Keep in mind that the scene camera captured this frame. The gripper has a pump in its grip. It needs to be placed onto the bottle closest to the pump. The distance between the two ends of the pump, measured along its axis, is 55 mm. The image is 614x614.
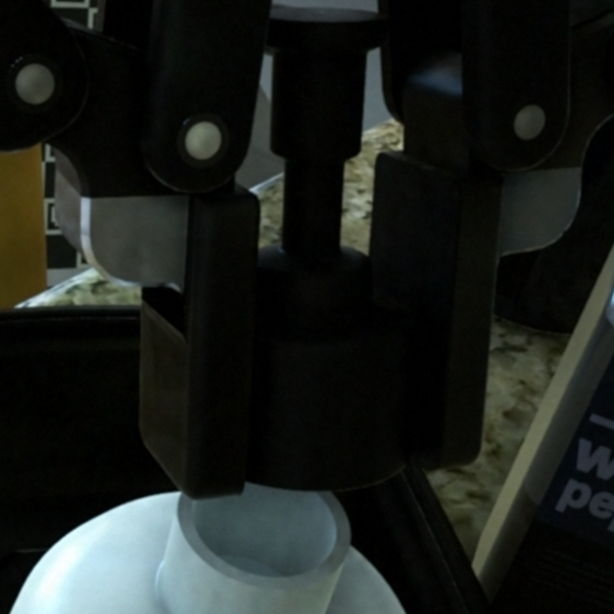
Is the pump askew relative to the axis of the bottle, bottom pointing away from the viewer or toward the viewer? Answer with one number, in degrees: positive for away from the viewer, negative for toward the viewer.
-18
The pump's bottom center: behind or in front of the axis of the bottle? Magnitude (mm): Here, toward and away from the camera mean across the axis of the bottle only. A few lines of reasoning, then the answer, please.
Bottom at (303, 448), bottle at (264, 519)
Gap along the axis ≈ 12.8 mm
Pushed straight on, it lands at (282, 515)
Its miss has a component of 9.4 px away from the viewer
Scale that way ≈ 5.18 px/mm
Offset = 9.4 / 5.18 = 1.8 mm
=> 1.8 mm behind
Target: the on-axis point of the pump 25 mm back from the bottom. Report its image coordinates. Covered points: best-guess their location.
(311, 263)
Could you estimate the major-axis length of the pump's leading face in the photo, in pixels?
214
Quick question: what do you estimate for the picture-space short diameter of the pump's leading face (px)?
84
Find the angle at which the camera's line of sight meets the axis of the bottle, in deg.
45
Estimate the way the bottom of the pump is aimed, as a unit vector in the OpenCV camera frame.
[-0.01, 0.93, 0.37]
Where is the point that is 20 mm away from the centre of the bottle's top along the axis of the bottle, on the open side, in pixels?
(297, 412)
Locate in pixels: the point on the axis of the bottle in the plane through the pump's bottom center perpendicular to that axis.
(285, 452)
